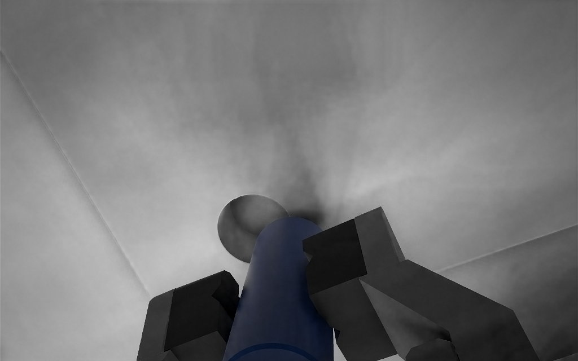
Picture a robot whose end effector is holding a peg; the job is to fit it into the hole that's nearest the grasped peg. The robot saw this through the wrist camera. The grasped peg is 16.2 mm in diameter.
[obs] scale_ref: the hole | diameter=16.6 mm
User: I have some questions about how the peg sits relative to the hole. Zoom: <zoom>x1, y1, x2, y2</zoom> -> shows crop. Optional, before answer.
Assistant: <zoom>150, 81, 430, 361</zoom>
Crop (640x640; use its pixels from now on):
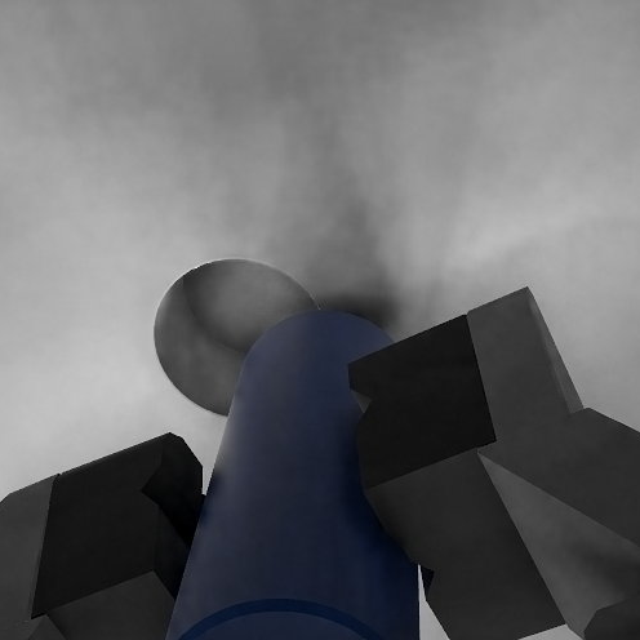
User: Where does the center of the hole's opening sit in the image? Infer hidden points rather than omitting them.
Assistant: [240, 341]
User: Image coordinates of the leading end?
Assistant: [326, 390]
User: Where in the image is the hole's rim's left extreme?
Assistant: [156, 315]
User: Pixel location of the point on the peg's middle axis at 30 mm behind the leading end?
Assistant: [305, 558]
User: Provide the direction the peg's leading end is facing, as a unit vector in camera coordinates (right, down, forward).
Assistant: [0.06, -0.29, 0.95]
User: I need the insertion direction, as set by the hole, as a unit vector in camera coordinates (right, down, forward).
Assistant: [0.11, -0.36, 0.93]
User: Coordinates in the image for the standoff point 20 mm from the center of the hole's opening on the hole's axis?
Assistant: [200, 445]
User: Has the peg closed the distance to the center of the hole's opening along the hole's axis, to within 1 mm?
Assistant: No
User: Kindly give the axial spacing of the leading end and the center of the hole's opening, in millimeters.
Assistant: 5.5 mm
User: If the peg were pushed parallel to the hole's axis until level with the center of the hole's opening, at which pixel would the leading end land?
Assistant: [332, 364]
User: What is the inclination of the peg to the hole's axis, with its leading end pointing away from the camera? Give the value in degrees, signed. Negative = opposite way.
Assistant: +5
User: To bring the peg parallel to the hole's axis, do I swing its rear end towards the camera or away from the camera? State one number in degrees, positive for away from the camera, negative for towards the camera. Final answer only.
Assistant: +5
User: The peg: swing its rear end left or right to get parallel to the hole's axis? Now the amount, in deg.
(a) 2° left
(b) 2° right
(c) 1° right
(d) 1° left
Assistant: a
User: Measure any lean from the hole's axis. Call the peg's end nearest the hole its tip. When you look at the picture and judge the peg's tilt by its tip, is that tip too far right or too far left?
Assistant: The tip is too far left.
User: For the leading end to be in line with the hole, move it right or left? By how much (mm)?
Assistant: Left, 9.2 mm
